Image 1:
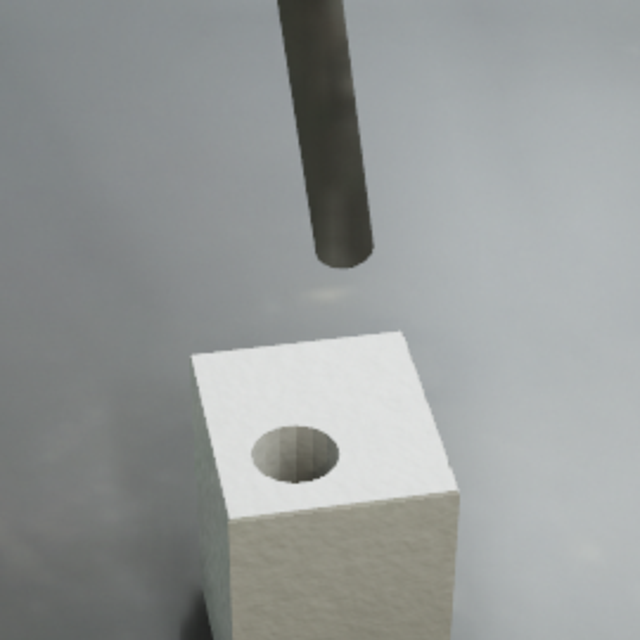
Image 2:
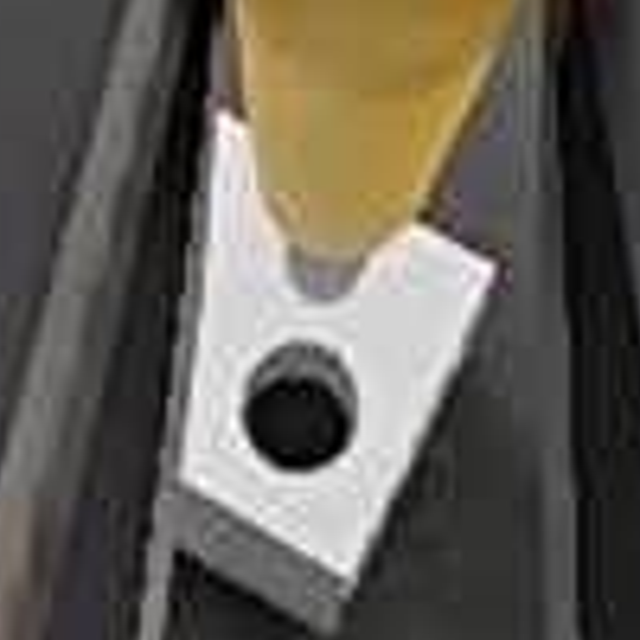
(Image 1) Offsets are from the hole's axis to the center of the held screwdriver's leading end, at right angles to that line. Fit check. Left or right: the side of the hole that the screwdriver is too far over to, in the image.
Right

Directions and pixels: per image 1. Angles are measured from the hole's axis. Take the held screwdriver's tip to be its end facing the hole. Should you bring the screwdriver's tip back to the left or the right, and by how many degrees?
The left, 7°

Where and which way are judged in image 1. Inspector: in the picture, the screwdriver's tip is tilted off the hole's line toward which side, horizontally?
Right

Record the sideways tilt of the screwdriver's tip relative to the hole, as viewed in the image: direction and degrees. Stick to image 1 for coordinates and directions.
Right, 7°

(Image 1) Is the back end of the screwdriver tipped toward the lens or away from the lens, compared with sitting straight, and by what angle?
Toward the lens, 4°

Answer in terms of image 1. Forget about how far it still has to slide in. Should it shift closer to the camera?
Yes

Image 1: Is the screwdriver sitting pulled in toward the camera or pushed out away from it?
Pushed out away from the camera, 3.3 mm.
